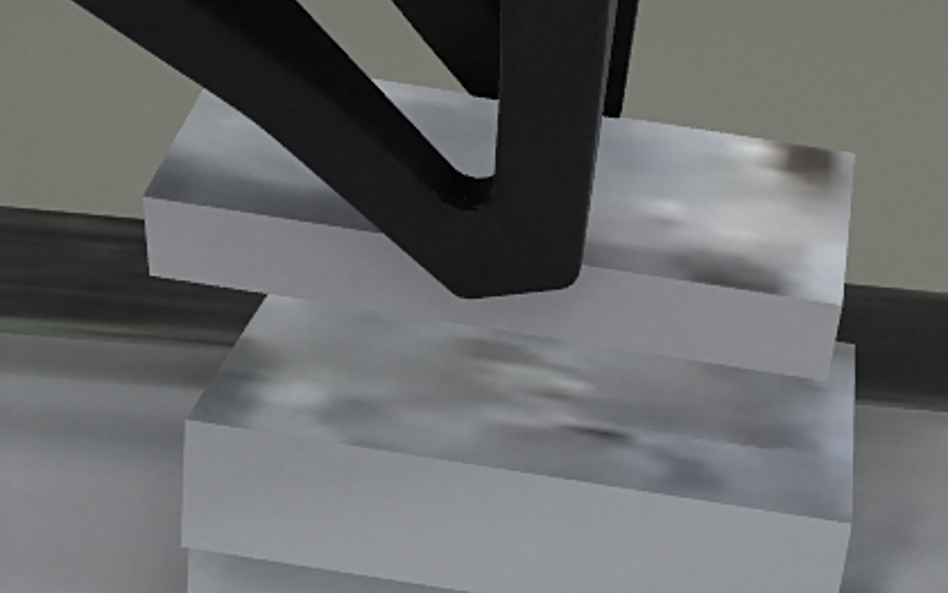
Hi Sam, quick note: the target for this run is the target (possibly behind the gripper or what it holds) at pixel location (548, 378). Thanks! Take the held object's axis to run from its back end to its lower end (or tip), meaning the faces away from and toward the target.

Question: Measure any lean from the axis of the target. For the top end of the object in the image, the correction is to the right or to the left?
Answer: right
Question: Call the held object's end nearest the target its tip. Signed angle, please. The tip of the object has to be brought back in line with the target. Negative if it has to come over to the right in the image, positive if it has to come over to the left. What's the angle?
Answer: 2°
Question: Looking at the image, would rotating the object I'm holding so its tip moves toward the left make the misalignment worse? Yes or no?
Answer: No
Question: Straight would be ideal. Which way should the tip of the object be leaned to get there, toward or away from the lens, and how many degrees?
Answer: Toward the lens, 15°
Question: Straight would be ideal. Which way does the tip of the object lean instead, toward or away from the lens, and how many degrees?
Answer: Away from the lens, 15°
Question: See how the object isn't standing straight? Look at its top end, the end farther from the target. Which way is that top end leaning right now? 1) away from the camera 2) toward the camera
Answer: 2
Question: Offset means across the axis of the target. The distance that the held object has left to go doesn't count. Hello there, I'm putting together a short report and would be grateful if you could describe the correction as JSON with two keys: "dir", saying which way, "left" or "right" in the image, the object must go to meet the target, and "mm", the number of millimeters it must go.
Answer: {"dir": "right", "mm": 6.2}
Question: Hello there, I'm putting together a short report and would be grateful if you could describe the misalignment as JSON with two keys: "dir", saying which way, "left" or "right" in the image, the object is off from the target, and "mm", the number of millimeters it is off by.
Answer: {"dir": "left", "mm": 6.2}
